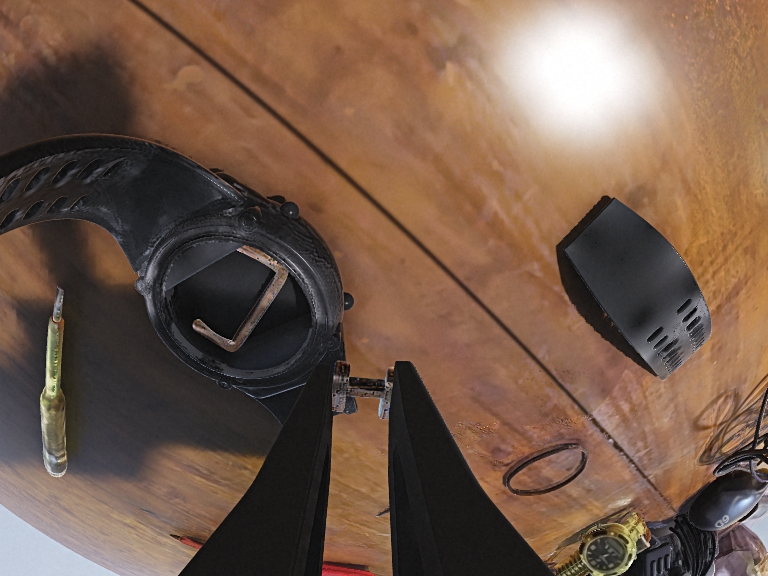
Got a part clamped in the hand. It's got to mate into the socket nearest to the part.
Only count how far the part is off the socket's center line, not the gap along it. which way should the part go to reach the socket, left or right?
left

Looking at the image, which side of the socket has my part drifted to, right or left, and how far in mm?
Right, 32 mm

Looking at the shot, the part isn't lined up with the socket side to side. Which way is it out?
Right

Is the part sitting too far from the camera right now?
Yes

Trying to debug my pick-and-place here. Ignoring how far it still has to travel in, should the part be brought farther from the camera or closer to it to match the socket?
Closer

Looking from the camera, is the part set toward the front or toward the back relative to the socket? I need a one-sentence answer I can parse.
It is set toward the back.
